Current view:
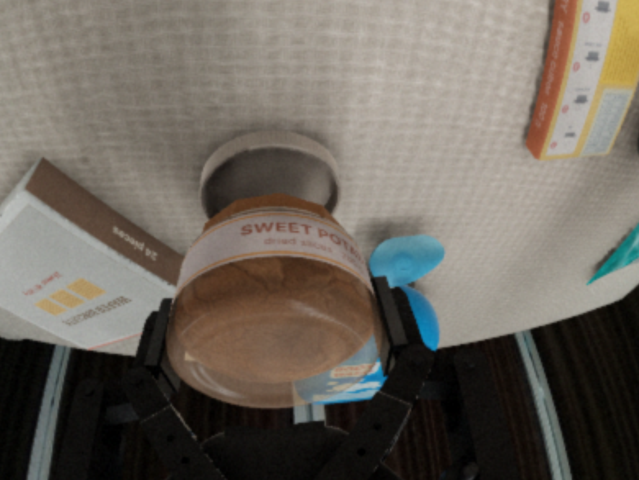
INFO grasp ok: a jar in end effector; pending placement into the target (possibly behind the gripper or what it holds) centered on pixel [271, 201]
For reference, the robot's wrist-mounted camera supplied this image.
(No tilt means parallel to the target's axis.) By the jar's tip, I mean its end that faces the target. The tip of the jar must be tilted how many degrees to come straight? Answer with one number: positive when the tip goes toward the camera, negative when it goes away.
+13°
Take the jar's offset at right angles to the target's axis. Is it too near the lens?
Yes
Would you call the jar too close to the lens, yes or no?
Yes
